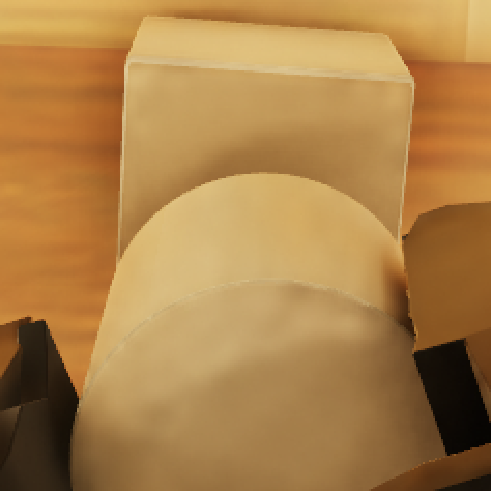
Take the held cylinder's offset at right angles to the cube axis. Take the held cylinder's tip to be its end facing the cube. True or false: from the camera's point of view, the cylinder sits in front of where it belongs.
False
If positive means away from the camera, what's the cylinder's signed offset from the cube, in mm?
+5.8 mm
